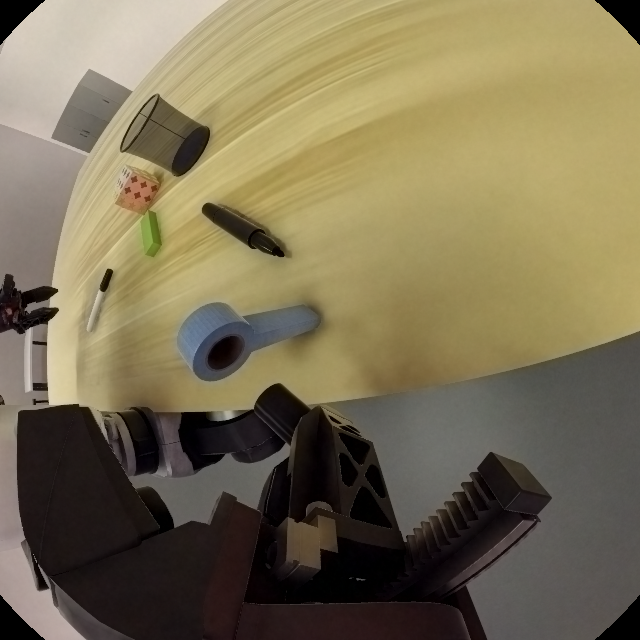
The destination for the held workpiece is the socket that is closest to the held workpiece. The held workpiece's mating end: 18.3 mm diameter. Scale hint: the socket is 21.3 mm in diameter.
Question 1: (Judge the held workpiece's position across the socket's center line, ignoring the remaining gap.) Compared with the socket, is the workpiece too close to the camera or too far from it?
Too far
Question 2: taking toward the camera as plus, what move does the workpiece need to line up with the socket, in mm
+1.7 mm
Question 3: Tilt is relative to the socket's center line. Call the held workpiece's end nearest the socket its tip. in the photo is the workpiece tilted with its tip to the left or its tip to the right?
left
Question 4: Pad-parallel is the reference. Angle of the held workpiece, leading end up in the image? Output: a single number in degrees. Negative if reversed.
+1
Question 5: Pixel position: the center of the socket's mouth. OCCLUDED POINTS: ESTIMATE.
(225, 353)
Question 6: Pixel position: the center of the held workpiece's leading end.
(268, 398)
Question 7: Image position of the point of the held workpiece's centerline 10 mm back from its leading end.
(283, 412)
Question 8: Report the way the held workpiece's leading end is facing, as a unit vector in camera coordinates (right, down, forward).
[-0.74, -0.50, 0.45]
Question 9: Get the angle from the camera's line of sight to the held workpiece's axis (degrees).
65
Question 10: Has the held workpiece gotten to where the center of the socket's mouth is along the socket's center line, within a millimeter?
no
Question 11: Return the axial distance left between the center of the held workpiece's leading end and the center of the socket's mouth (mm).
33.8
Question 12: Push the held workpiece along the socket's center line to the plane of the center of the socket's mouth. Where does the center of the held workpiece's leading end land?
(227, 353)
